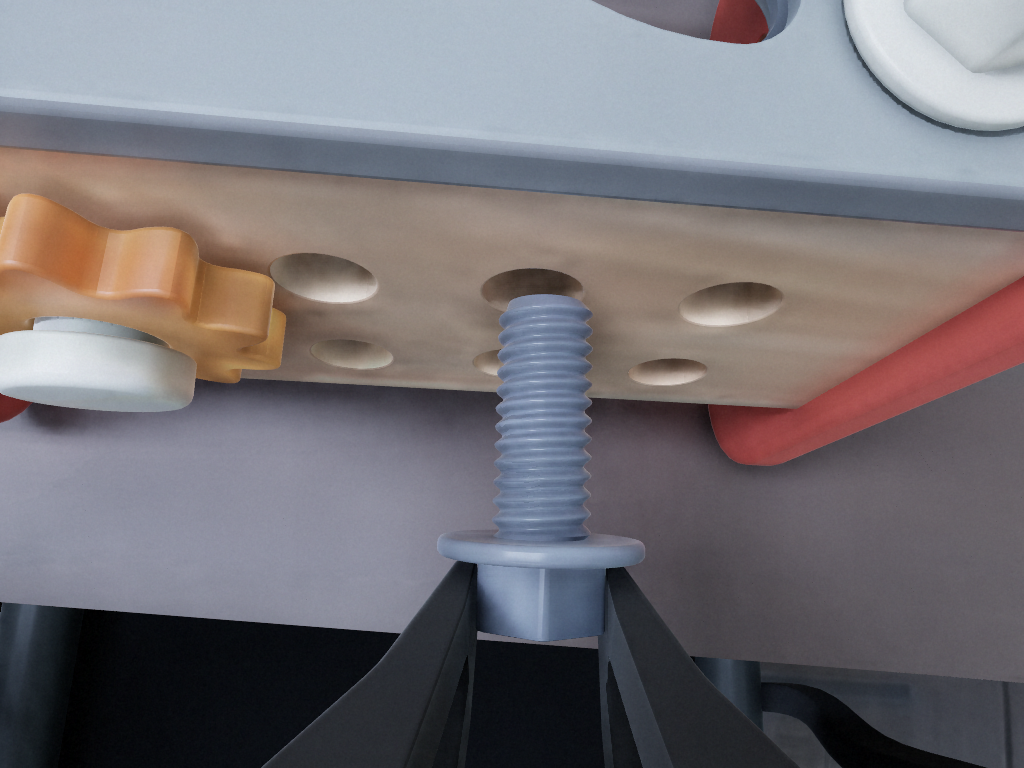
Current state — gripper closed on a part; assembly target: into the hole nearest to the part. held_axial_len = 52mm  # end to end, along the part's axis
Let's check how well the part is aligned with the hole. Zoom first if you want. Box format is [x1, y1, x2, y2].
[240, 130, 730, 620]
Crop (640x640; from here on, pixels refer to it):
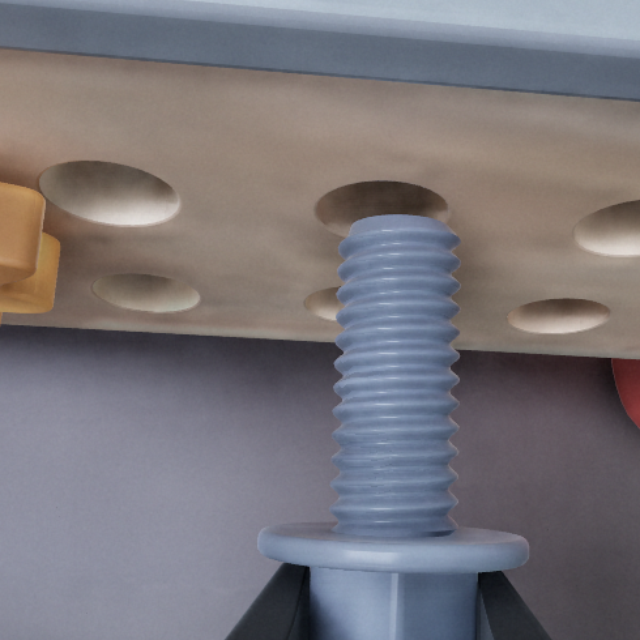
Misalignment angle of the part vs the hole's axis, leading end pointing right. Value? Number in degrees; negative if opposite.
0.7
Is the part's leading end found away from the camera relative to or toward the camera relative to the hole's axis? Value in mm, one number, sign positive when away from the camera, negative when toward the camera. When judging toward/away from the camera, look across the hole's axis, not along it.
0.0
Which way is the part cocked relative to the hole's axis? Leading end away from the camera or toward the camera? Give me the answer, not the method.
Toward
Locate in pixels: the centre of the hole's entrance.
[381, 213]
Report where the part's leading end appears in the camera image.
[403, 228]
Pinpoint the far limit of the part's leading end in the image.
[402, 242]
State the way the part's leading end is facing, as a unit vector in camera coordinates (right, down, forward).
[0.03, -0.99, 0.15]
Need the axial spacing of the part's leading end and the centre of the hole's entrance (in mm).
2.2 mm
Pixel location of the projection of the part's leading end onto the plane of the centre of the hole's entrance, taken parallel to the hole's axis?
[403, 213]
